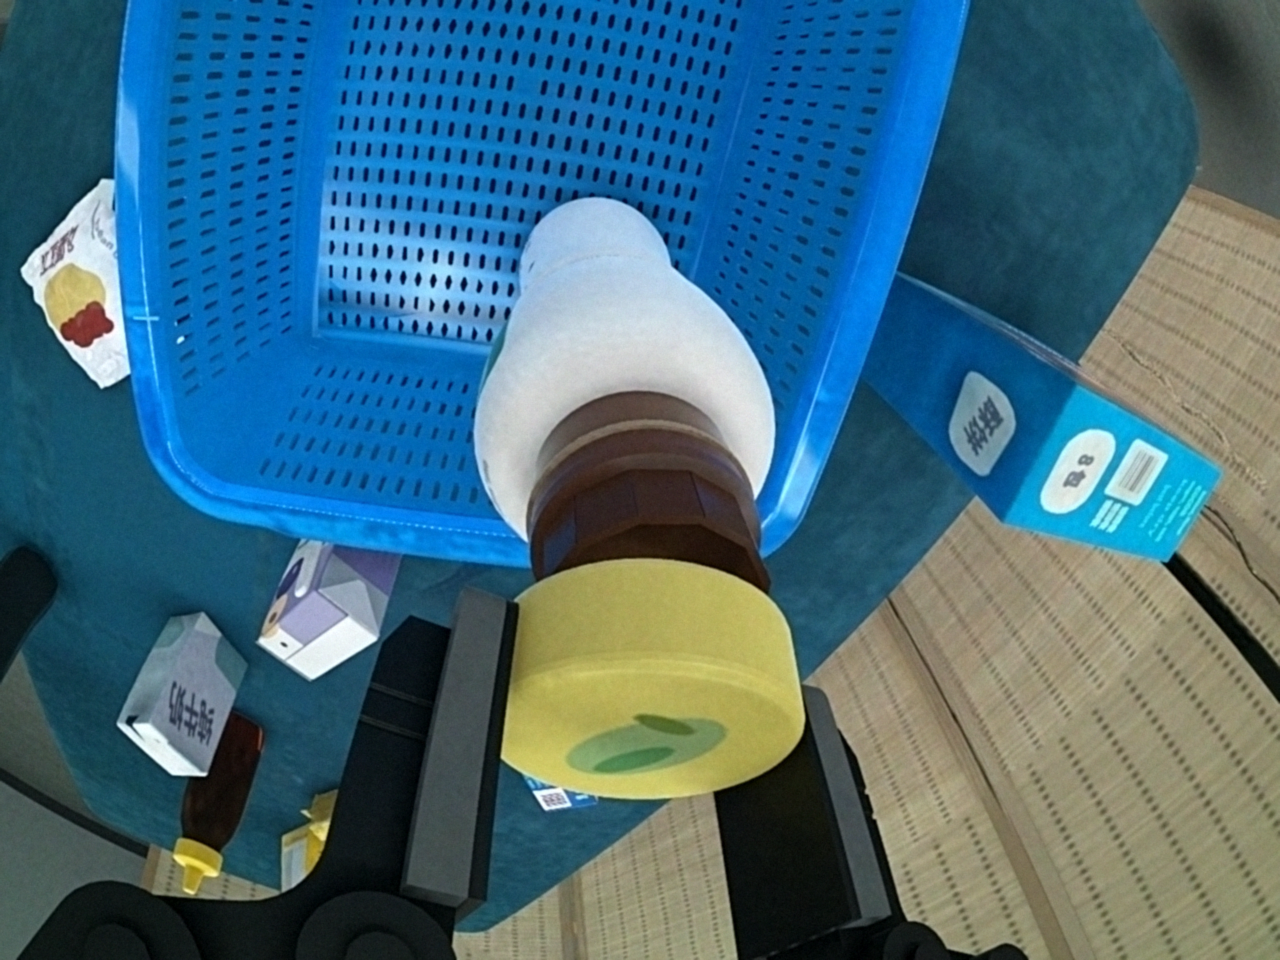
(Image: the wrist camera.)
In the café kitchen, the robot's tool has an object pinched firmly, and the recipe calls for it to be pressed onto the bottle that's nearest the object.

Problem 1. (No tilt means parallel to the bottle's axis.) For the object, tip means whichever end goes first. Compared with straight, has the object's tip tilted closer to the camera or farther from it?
Closer to the camera.
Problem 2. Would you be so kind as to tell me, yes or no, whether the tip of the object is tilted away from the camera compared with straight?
No
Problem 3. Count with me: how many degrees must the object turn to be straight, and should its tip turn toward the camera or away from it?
6 degrees, away from the camera.
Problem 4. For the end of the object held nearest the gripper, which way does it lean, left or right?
left
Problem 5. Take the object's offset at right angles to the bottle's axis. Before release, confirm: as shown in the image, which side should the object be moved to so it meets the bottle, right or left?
Right
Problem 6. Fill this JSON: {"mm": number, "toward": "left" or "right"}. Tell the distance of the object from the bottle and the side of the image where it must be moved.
{"mm": 3.1, "toward": "right"}
